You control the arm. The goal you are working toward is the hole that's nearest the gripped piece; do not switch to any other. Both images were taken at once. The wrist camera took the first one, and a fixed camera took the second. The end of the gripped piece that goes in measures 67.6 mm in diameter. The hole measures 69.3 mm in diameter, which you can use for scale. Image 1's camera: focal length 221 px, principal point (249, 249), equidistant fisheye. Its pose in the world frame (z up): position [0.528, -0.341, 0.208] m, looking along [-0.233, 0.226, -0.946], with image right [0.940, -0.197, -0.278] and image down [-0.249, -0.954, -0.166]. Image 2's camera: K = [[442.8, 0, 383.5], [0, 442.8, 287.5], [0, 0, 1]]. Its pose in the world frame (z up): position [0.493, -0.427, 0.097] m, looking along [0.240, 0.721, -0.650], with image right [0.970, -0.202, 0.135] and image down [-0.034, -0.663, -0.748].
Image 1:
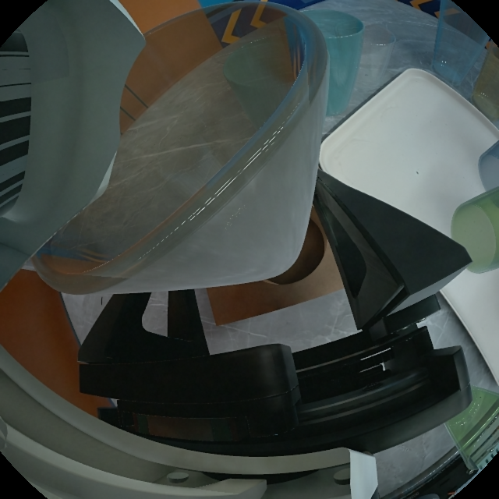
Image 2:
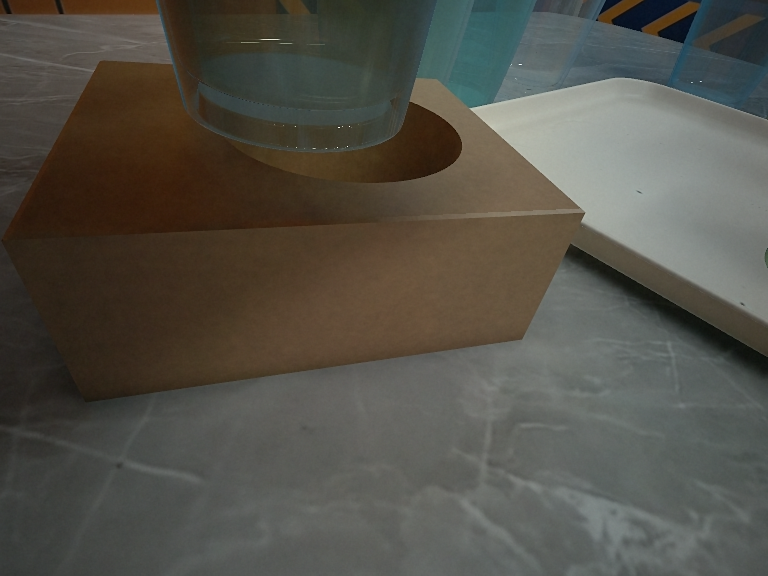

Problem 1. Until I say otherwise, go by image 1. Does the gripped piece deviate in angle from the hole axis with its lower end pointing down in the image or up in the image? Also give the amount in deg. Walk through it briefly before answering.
Lower end at (262, 239)
50 mm back along its center line: (242, 217)
If it were straight, that would be at (242, 219)
The difference has a component of 2.1 px up in the image
At about 1.77 px/mm, that's 2.1 / 1.77 = 1.2 mm
Its top leans asin(1.2 / 50) = 1° that way, so its lower end points down in the image
So: Down, 1 degree
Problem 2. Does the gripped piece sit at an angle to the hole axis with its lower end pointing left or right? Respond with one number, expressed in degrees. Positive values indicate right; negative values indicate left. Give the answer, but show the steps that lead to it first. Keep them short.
Lower end at (262, 239)
50 mm back along its center line: (242, 217)
If it were straight, that would be at (242, 219)
The difference has a component of 0.6 px right
At about 1.78 px/mm, that's 0.6 / 1.78 = 0.3 mm
Its top leans asin(0.3 / 50) = 0° that way
So: 0
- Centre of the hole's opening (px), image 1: (280, 237)
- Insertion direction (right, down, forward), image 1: [0.28, 0.17, 0.95]
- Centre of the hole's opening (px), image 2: (344, 124)
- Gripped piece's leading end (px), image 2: (298, 110)
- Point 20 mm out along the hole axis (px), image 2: (350, 48)
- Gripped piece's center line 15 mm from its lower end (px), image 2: (299, 51)
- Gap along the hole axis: 2.4 mm
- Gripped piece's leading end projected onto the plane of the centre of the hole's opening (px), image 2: (298, 118)
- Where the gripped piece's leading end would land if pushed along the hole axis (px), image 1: (263, 239)
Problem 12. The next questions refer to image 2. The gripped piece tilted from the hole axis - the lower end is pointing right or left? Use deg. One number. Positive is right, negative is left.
0
